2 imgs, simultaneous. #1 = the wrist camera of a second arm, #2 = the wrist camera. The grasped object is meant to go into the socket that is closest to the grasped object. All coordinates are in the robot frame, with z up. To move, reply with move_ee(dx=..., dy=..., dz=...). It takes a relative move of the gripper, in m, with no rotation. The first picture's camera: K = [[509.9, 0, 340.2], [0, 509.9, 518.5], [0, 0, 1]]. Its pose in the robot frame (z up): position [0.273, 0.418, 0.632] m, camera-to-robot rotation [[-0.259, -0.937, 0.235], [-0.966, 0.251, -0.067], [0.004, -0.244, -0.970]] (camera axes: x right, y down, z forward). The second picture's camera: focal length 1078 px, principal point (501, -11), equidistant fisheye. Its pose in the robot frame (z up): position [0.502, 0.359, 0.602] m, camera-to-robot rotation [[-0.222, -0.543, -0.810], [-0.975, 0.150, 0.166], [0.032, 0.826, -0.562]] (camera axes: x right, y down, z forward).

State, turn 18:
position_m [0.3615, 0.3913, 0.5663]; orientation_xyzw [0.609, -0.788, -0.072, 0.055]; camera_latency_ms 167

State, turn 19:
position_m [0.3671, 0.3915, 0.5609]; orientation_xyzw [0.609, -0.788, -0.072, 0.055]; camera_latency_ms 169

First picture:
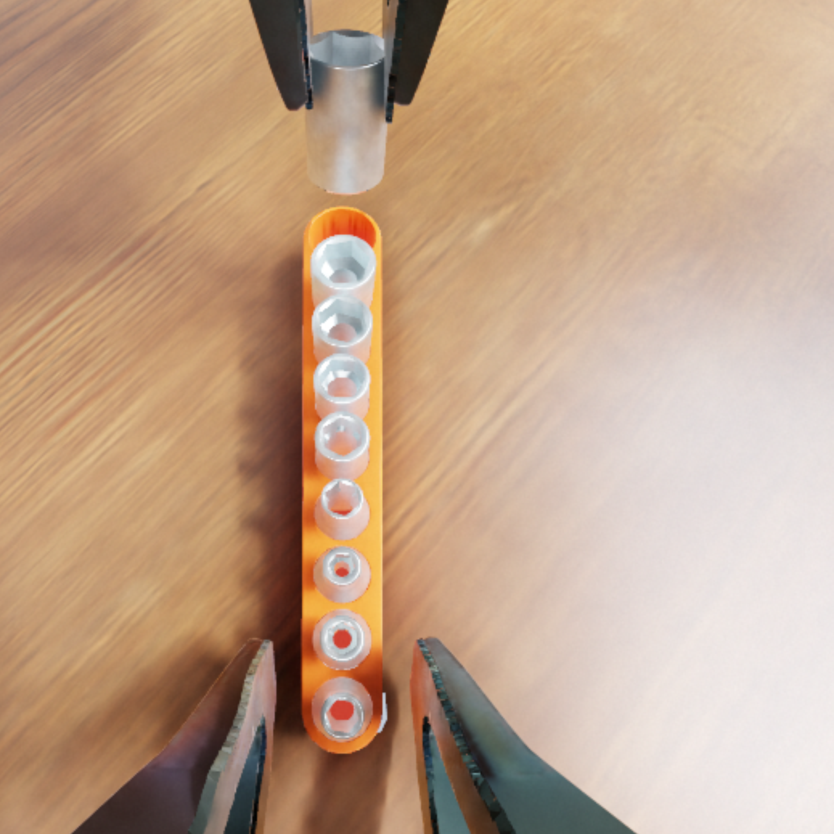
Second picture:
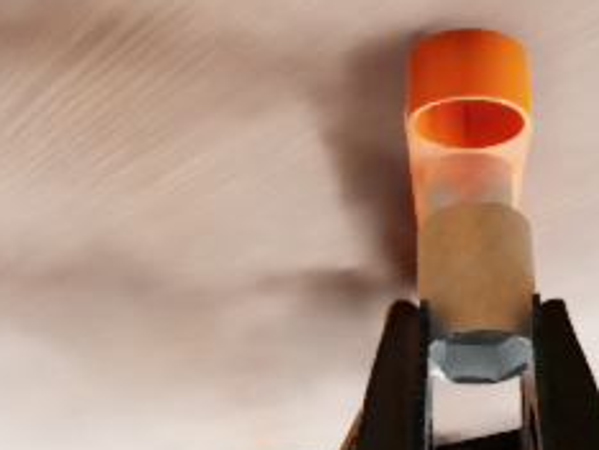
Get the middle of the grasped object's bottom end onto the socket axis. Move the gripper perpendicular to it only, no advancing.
move_ee(dx=0.0004, dy=0.0004, dz=0.0000)

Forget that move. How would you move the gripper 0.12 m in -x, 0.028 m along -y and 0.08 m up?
move_ee(dx=-0.1200, dy=-0.0280, dz=0.0800)
